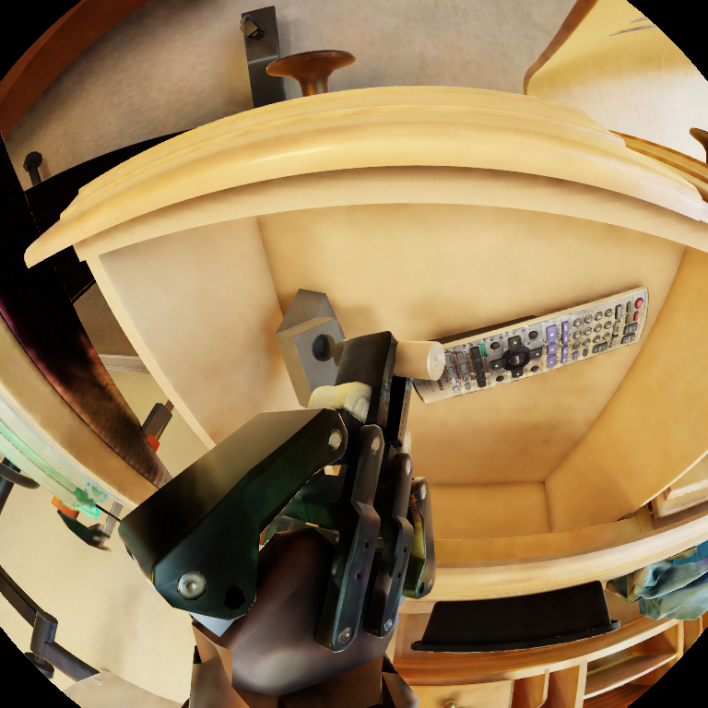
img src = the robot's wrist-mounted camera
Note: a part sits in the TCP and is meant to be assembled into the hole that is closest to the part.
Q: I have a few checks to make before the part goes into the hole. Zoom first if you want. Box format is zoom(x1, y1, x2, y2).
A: zoom(250, 240, 470, 460)
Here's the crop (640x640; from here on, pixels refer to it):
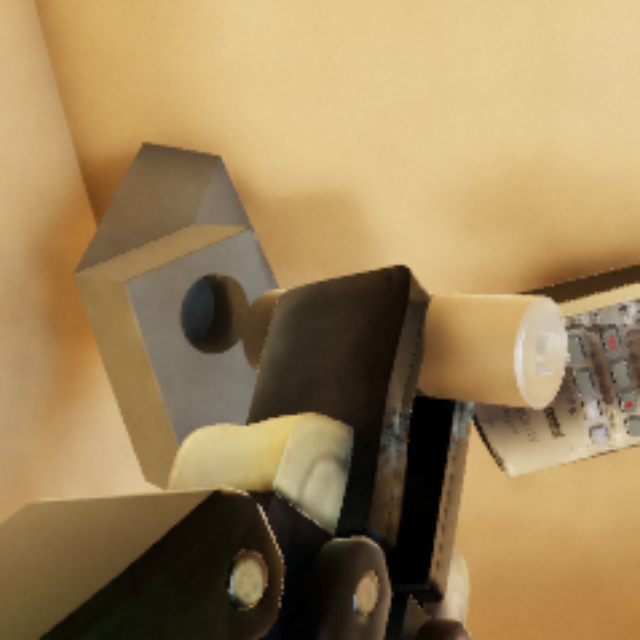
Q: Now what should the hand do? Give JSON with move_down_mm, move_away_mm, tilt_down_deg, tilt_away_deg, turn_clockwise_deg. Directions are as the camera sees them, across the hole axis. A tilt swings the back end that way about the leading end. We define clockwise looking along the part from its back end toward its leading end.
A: {"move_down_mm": -1.7, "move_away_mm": 6.2, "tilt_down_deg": 5, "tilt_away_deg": -8, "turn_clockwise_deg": 0}
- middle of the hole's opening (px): (215, 313)
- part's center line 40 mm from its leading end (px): (490, 349)
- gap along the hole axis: 27.1 mm
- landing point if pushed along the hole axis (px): (186, 317)
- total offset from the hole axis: 6.5 mm
